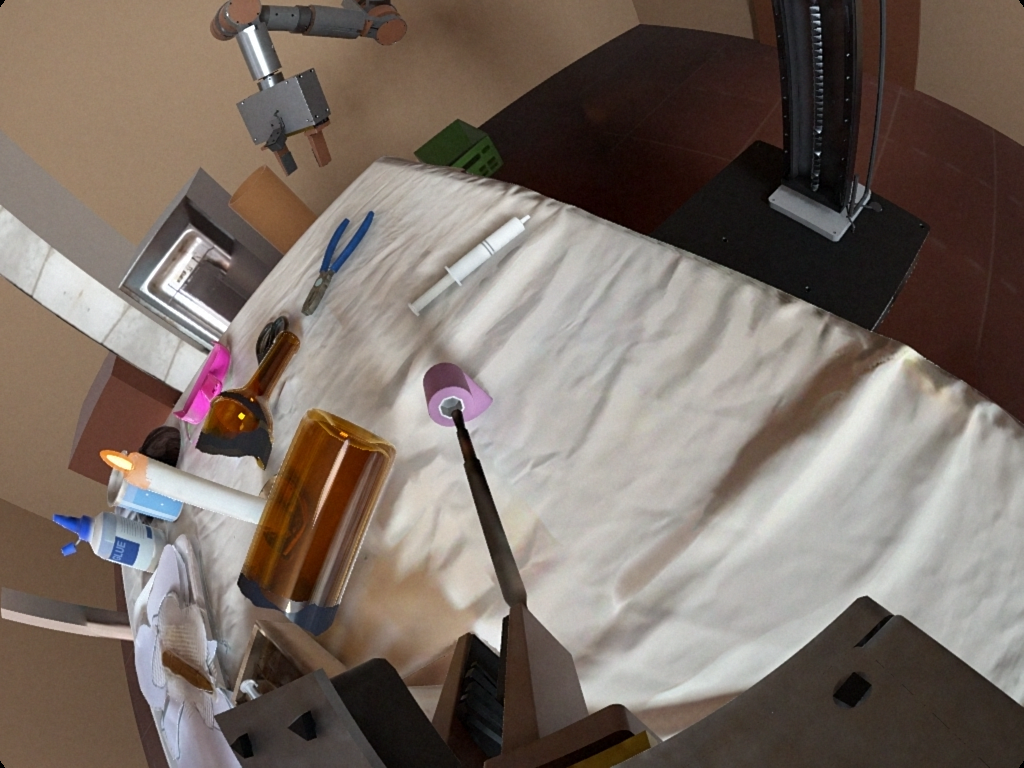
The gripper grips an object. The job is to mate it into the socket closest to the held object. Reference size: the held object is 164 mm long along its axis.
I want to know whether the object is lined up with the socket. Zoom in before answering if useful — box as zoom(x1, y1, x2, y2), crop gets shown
zoom(410, 370, 510, 470)
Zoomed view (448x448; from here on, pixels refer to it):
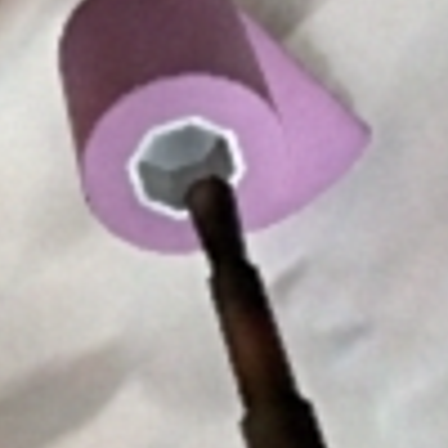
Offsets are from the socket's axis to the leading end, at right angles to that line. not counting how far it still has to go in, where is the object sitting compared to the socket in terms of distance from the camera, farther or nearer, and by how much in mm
farther, 2.3 mm
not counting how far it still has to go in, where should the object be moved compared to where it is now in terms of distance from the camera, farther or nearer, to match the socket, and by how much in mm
nearer, 2.3 mm
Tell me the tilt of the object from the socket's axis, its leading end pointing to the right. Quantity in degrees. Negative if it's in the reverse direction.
0
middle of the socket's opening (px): [186, 168]
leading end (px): [208, 193]
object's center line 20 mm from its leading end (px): [235, 282]
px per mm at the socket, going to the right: 7.8
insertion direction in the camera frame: [-0.27, -0.48, 0.84]
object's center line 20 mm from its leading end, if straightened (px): [236, 283]
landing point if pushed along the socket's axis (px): [203, 178]
